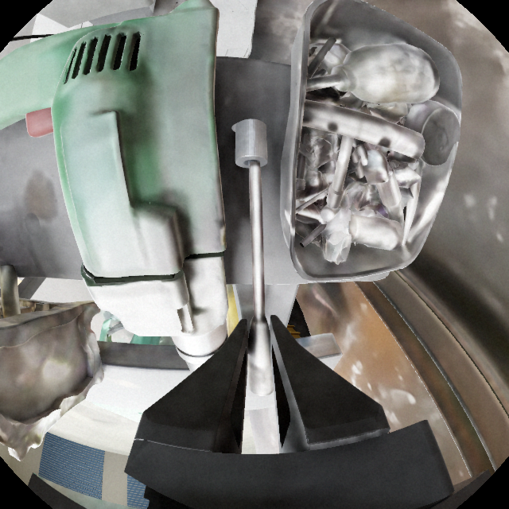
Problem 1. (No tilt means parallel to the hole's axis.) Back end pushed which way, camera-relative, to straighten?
Toward the camera.
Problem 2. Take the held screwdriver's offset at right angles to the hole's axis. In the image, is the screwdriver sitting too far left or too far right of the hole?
Right
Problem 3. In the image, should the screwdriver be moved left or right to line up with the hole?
Left
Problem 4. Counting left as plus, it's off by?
-1 mm
